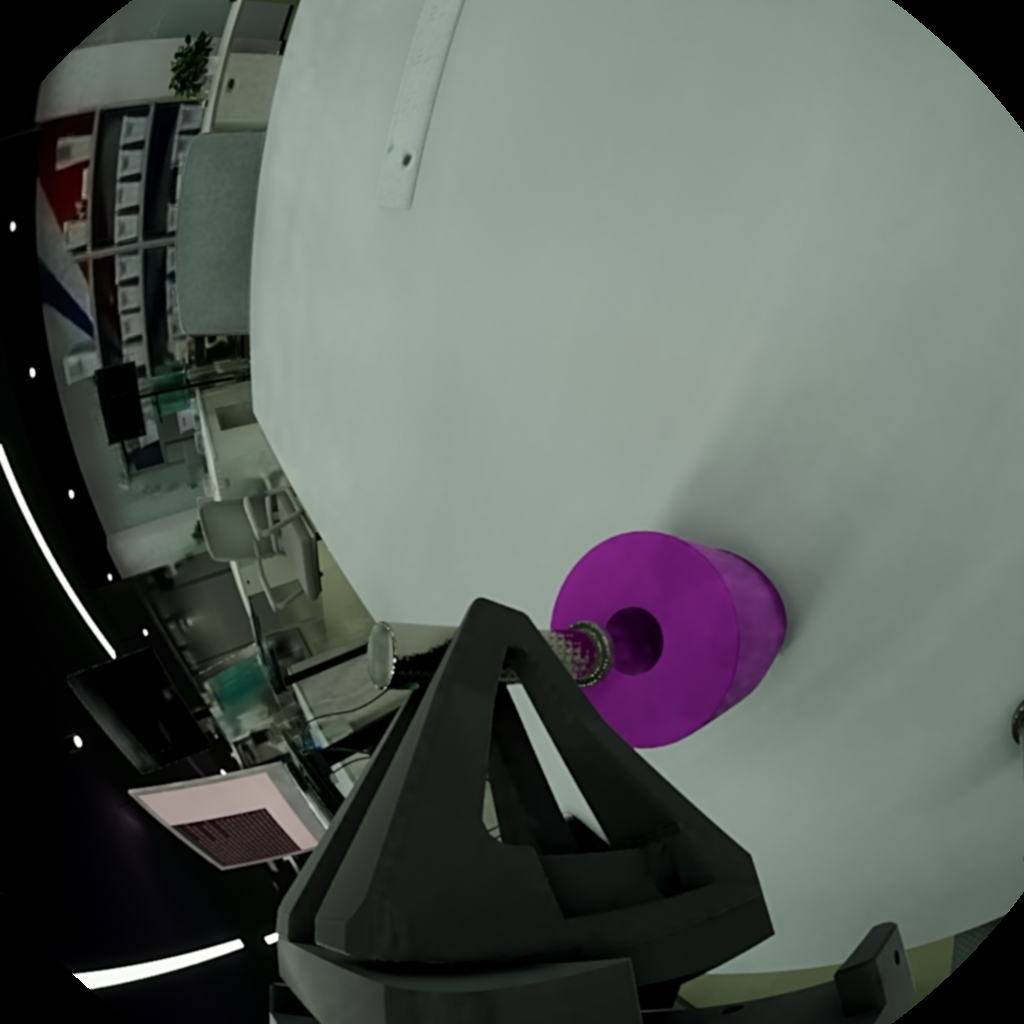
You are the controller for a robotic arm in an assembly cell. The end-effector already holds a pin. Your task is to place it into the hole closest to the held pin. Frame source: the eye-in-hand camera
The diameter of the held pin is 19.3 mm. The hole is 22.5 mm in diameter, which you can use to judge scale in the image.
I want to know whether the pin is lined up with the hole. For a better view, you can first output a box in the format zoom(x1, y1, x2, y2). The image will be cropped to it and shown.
zoom(340, 440, 790, 890)
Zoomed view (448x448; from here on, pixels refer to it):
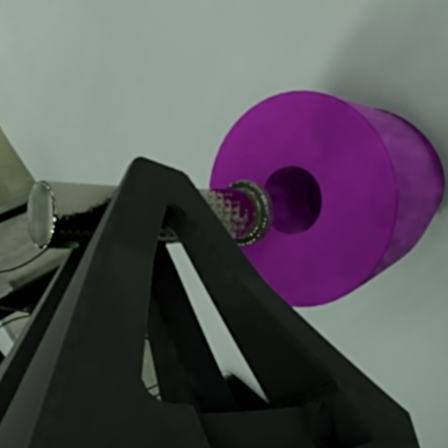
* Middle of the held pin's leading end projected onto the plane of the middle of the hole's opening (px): (279,208)
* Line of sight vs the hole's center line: 31°
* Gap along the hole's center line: 17.6 mm
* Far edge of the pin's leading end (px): (223,215)
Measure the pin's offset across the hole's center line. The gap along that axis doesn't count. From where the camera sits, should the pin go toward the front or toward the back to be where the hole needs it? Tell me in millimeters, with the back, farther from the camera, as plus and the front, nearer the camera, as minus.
-4.5 mm
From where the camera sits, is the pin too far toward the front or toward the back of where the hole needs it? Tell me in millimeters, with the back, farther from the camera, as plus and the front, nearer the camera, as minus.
+4.5 mm
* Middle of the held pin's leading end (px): (247,212)
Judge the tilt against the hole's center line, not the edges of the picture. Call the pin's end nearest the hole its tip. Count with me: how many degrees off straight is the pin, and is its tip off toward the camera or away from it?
3 degrees, toward the camera.
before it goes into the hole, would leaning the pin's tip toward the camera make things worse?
yes
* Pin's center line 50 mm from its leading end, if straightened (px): (107,225)
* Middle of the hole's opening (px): (290,200)
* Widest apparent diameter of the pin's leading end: 64 px
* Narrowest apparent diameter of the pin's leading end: 50 px
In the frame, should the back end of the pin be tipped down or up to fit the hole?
down
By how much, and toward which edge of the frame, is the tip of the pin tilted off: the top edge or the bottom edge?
3° toward the bottom edge
